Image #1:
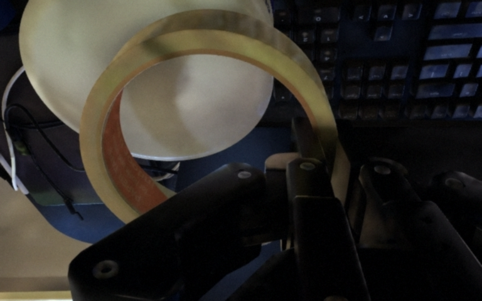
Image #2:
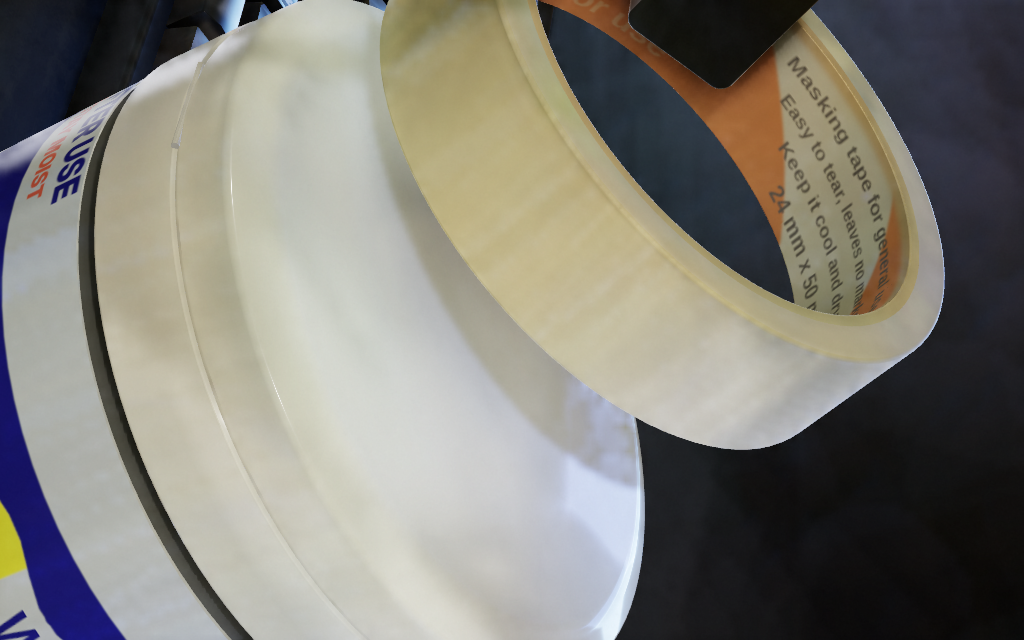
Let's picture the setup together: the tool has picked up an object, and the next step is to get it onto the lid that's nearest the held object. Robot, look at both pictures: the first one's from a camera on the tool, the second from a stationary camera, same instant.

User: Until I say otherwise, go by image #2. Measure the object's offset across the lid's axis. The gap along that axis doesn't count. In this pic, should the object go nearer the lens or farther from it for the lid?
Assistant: Nearer
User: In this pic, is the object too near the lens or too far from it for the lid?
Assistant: Too far
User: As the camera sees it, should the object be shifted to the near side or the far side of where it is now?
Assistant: the near side
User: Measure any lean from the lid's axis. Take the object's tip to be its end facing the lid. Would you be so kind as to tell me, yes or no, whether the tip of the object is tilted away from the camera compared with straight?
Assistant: Yes
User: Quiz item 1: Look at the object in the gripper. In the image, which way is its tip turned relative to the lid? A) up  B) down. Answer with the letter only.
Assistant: B
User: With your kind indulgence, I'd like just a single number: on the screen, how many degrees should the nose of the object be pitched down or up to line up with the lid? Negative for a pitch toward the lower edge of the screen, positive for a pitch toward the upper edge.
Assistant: +15°
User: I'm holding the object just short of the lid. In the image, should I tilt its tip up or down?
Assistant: Up
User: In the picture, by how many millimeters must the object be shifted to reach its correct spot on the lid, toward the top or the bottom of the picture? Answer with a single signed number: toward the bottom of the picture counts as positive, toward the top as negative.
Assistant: +9.0 mm
